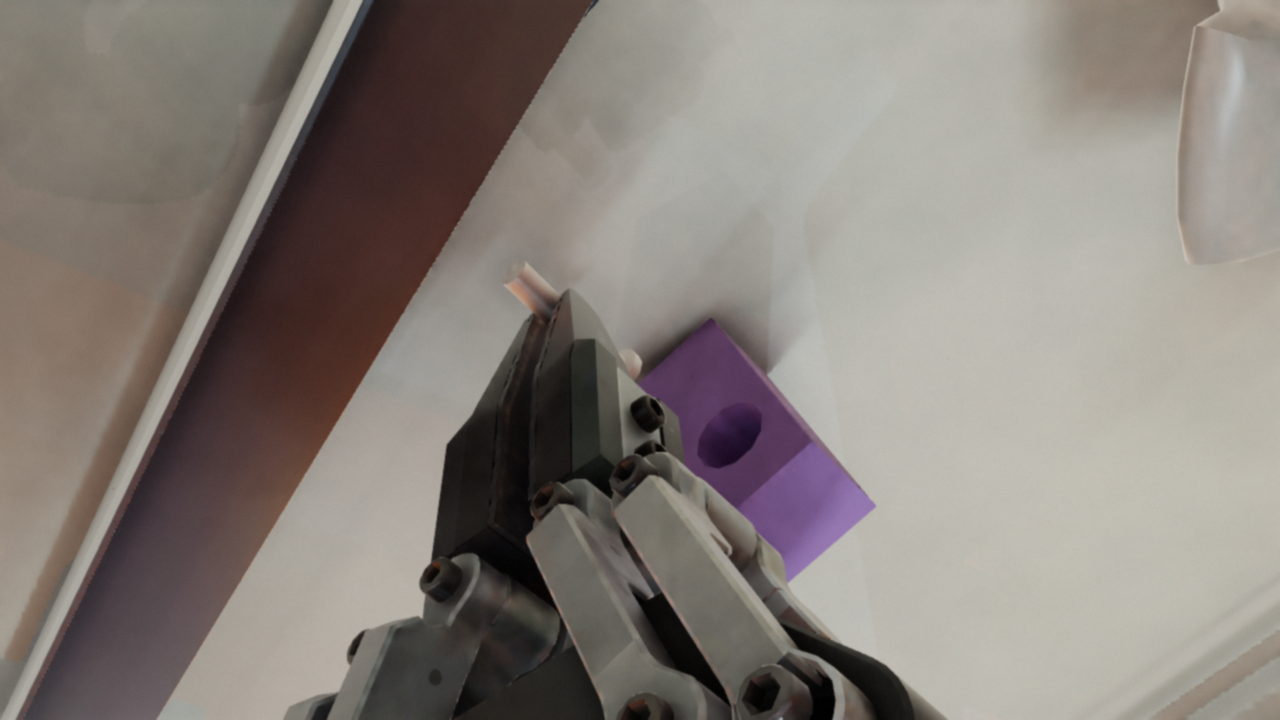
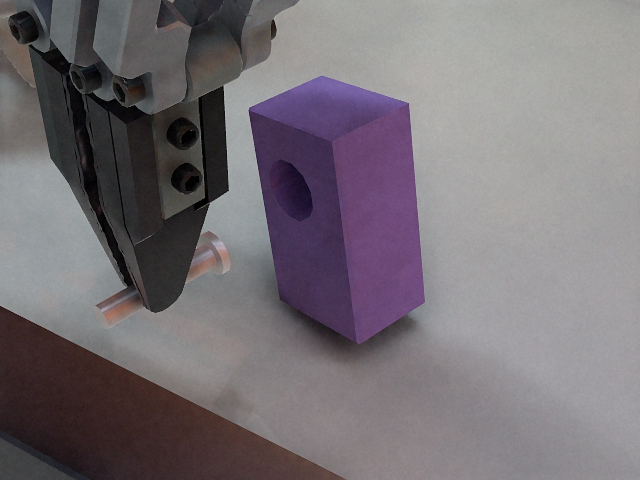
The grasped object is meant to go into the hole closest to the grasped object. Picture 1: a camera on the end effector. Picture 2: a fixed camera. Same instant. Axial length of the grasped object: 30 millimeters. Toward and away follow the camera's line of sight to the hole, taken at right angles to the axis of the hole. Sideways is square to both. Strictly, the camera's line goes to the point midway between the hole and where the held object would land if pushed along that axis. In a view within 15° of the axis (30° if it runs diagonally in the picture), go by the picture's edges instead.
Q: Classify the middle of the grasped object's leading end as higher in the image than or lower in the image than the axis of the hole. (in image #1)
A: Lower
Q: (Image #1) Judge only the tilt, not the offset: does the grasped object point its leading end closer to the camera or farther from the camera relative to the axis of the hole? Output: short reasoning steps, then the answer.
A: If it were straight, the grasped object would be seen about 58° from end-on
It's seen about 61° from end-on
Its back end leans 61 - 58 = 3° farther from the camera, so its leading end points closer to the camera
=> Closer
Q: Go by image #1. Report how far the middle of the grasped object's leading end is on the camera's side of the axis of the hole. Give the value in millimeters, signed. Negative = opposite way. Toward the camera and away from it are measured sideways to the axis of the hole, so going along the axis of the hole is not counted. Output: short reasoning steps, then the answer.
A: Image #1: leading end at [621, 376], hole at [729, 434]
Image #2: leading end at [216, 251], hole at [290, 190]
Let g be the gap along the axis, d the offset away from image #1's camera, and s the offset downward in image #1
s ≈ 6.0 mm
In image #1 it looks 22.2 mm out along the axis: 0.78 g + 0.62 d - 0.01 s = 22.2
In image #2 it looks 4.4 mm across the axis (down is positive): 0.91 d + 0.42 s = 4.4
Solving: g = 26.9 mm, d = 2.1 mm
=> -2.1
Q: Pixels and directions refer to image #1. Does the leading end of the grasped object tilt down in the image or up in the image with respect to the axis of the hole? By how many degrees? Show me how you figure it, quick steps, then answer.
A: Leading end at [621, 376]
30 mm back along its center line: [513, 272]
If it were straight, that would be at [513, 276]
The difference has a component of 3.2 px up in the image
At about 5.74 px/mm, that's 3.2 / 5.74 = 0.6 mm
Its back end leans asin(0.6 / 30) = 1° that way, so its leading end points down in the image
=> 1° down
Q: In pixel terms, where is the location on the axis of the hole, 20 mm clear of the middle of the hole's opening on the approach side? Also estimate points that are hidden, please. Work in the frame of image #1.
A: [669, 377]
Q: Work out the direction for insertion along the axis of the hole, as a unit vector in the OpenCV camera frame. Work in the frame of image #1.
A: [0.62, 0.58, 0.53]
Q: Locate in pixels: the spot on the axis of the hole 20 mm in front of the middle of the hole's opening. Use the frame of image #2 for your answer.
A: [223, 225]
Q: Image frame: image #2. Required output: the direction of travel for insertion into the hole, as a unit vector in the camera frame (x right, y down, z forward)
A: [0.75, -0.41, 0.52]
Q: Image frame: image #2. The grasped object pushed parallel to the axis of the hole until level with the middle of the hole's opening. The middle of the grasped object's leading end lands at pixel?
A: [308, 203]
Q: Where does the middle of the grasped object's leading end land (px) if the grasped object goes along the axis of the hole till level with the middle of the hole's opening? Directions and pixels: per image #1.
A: [704, 452]
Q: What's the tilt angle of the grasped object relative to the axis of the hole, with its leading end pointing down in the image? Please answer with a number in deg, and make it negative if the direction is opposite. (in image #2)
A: -2
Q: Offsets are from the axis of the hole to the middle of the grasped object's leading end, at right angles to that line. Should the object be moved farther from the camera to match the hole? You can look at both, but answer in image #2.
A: Yes
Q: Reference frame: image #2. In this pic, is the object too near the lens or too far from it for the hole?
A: Too near
